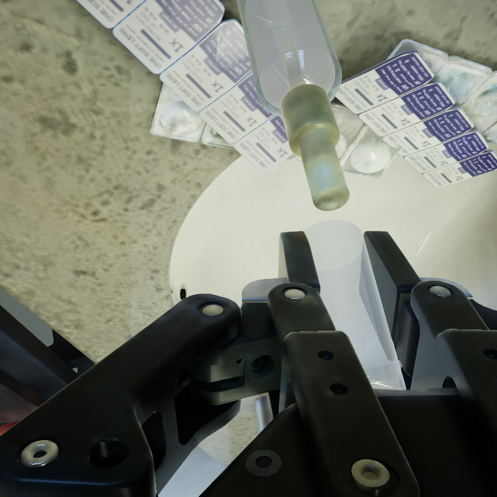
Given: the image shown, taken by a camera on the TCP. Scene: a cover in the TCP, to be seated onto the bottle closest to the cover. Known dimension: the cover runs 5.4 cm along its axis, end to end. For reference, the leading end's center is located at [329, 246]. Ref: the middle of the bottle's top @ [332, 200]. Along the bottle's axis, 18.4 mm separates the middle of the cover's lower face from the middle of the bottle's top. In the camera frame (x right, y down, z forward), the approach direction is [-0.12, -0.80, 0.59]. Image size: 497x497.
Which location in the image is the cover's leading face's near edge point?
[322, 220]

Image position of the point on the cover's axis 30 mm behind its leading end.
[346, 322]

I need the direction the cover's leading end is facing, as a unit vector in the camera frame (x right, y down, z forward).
[-0.05, -0.68, 0.73]

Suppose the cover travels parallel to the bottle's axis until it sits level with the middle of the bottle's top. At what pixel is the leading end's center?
[317, 200]

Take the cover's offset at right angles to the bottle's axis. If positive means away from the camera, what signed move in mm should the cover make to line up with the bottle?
+2.1 mm

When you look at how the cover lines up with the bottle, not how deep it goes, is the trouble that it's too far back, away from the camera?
No

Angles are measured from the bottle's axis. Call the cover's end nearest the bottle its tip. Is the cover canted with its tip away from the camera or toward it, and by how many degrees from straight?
Tip away from the camera, 11°

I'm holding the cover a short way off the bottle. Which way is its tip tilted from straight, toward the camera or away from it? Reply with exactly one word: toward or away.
away

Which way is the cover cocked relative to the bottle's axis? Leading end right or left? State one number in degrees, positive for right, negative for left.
1
